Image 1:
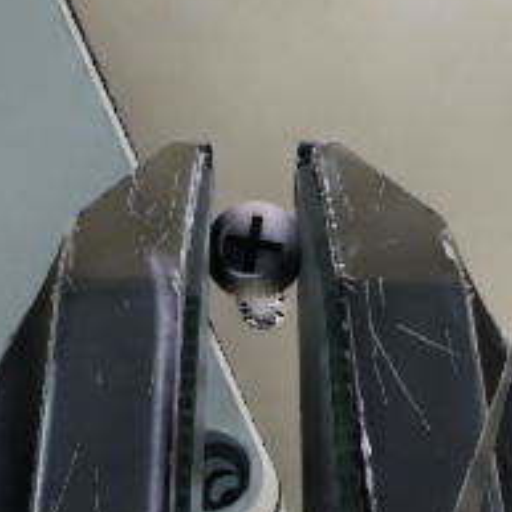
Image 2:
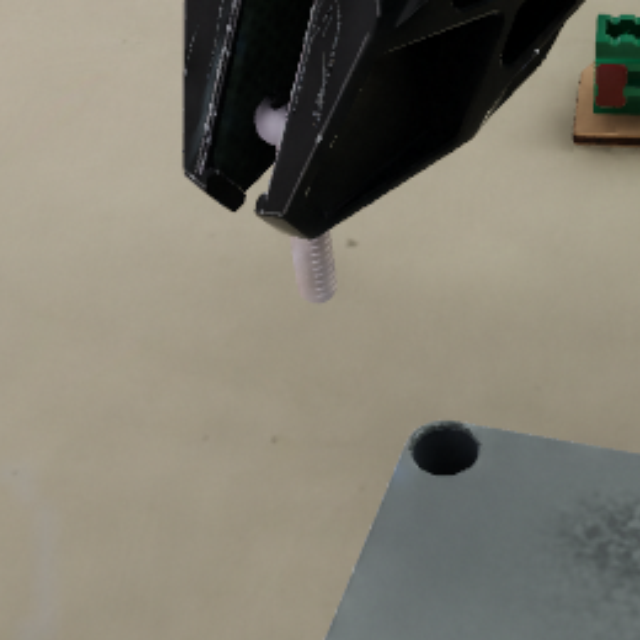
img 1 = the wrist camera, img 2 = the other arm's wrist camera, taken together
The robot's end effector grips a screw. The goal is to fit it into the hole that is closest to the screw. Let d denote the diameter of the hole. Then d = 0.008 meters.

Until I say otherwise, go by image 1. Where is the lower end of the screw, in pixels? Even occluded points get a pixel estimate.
(264, 308)
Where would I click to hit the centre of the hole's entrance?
(210, 470)
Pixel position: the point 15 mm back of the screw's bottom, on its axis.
(257, 270)
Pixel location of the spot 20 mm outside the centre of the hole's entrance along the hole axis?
(193, 446)
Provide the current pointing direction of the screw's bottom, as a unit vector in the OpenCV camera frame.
[0.05, 0.24, 0.97]
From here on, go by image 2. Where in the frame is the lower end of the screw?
(318, 293)
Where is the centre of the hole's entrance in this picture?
(445, 449)
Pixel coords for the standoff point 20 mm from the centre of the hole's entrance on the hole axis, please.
(437, 327)
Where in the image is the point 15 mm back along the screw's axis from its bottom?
(301, 176)
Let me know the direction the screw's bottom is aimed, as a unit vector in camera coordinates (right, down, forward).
[0.04, 0.65, 0.76]
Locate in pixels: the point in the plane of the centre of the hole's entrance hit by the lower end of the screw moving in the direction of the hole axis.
(345, 476)
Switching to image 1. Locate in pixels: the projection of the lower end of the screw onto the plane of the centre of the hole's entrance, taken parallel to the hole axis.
(276, 365)
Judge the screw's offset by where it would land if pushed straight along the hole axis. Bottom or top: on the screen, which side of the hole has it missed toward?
top
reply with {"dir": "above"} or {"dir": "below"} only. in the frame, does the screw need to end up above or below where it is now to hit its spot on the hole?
{"dir": "below"}
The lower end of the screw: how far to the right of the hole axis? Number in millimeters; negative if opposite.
+6.8
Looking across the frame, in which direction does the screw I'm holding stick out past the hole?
To the right.
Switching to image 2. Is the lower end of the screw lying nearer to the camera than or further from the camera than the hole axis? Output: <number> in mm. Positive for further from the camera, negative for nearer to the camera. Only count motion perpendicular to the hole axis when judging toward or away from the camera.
-2.6
